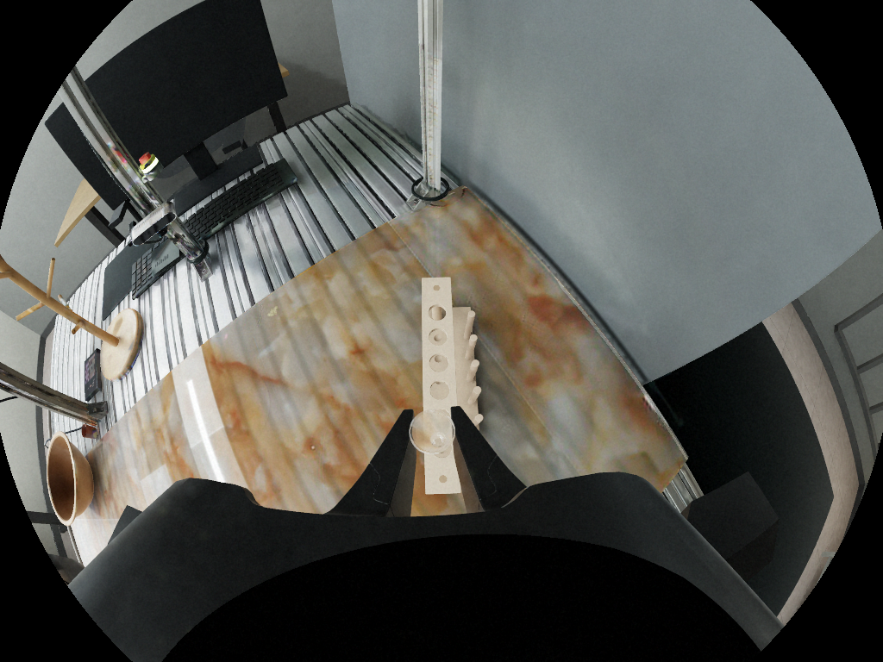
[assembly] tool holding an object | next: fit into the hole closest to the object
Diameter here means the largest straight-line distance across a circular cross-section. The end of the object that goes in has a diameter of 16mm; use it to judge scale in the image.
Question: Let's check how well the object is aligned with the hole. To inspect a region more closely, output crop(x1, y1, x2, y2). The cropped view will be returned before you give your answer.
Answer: crop(380, 400, 480, 500)
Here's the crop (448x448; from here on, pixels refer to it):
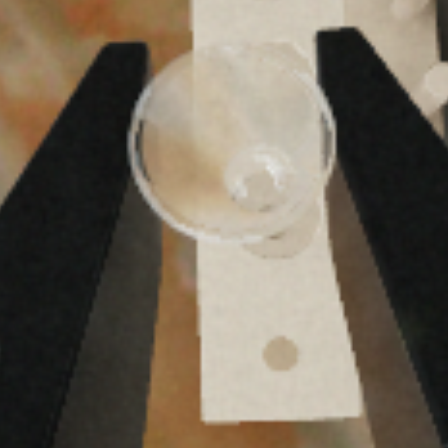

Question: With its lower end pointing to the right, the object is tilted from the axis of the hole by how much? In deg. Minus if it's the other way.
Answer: 1

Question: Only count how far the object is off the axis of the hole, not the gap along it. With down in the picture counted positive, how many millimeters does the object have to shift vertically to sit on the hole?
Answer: 6 mm

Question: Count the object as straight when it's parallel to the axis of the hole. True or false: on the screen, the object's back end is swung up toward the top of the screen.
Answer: False

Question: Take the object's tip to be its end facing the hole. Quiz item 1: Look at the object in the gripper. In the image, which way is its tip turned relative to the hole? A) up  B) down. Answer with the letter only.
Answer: A

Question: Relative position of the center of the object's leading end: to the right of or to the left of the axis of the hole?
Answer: Left
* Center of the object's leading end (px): [260, 179]
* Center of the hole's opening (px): [275, 213]
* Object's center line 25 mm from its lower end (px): [259, 177]
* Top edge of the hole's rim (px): [275, 168]
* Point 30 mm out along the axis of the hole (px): [277, 209]
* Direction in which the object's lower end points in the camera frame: [0.00, 0.36, 0.93]

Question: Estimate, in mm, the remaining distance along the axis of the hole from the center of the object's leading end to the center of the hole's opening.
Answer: Hard to tell from nearly end-on: probably 2 to 33 mm. A look from the side would settle it.
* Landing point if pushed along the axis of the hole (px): [261, 184]
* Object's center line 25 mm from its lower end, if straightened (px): [260, 172]
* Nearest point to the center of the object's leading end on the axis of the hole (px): [276, 210]
